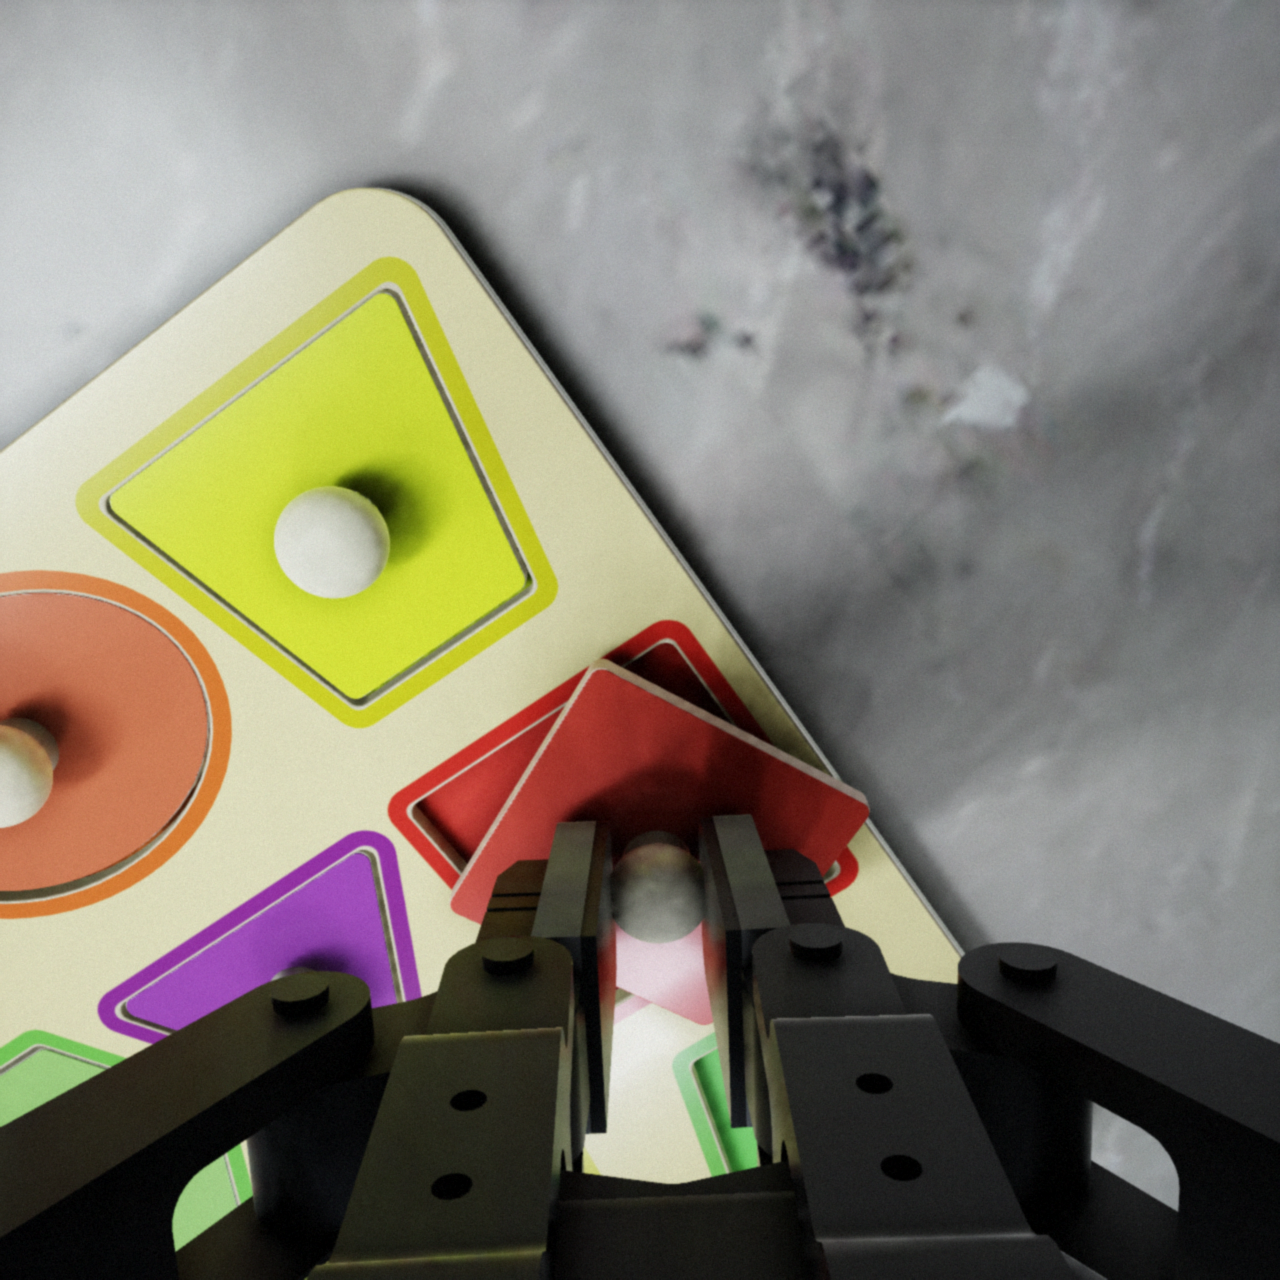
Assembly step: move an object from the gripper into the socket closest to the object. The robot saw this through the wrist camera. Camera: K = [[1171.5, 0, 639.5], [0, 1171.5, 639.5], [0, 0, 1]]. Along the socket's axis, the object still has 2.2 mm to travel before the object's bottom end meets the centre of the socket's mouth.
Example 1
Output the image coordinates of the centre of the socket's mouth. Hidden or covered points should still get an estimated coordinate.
(627, 841)
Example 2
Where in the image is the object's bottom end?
(655, 846)
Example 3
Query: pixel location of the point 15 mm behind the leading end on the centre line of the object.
(659, 912)
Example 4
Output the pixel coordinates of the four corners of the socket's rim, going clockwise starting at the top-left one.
(404, 809), (668, 636), (841, 871), (590, 1020)
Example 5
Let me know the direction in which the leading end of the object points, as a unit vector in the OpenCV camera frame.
[-0.02, -0.39, 0.92]
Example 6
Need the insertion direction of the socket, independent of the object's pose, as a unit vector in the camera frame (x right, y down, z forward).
[-0.03, -0.36, 0.93]
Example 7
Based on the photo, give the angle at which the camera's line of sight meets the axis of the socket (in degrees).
31°
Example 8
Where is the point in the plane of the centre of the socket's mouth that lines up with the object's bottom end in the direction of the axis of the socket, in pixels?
(655, 838)
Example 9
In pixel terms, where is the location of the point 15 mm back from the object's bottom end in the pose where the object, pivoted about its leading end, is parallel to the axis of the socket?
(661, 909)
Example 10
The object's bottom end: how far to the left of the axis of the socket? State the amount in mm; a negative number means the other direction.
-4
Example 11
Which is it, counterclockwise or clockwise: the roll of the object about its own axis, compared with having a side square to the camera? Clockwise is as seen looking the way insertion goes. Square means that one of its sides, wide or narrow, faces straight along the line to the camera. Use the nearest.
Clockwise
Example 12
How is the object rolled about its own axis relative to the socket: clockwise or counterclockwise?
Counterclockwise
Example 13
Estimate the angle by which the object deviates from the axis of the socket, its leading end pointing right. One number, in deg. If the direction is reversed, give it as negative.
1
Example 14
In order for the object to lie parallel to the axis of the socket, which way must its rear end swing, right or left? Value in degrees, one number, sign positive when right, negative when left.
1
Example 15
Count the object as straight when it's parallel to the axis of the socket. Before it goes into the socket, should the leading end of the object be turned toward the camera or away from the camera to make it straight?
away
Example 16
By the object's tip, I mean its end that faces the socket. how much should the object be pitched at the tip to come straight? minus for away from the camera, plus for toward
-2°
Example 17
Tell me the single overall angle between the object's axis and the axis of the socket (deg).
2°
